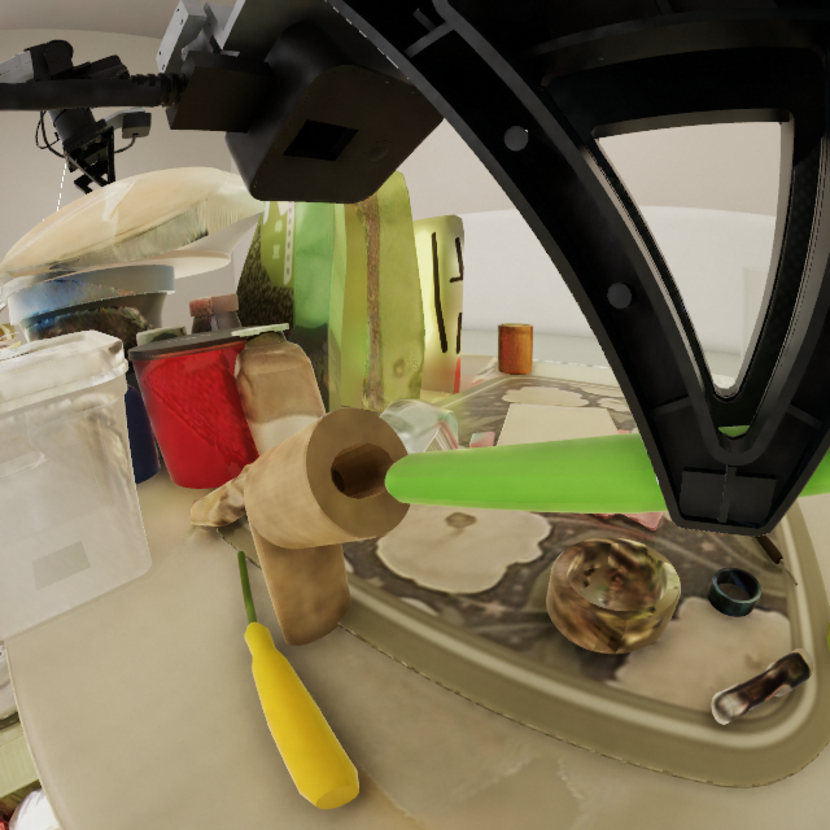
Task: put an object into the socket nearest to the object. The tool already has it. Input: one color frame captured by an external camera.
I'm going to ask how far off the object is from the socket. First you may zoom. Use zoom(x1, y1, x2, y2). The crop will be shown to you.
zoom(220, 180, 710, 670)
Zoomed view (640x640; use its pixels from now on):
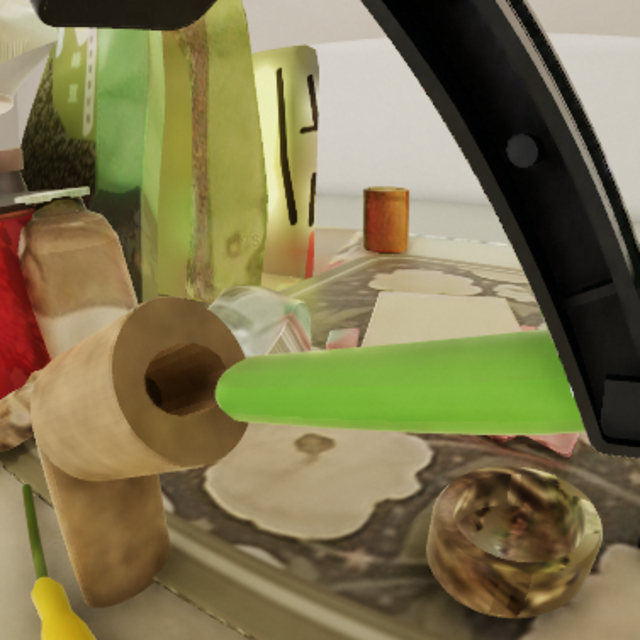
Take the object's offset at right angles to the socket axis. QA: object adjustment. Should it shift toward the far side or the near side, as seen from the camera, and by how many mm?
Near side, 4 mm
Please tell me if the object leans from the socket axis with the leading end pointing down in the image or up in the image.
Up
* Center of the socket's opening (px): (188, 378)
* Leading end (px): (240, 388)
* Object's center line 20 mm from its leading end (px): (342, 387)
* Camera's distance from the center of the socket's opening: 9.3 cm
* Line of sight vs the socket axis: 39°
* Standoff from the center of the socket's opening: 8 mm
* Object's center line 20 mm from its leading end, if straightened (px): (334, 357)
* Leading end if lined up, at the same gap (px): (216, 368)
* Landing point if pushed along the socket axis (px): (211, 397)
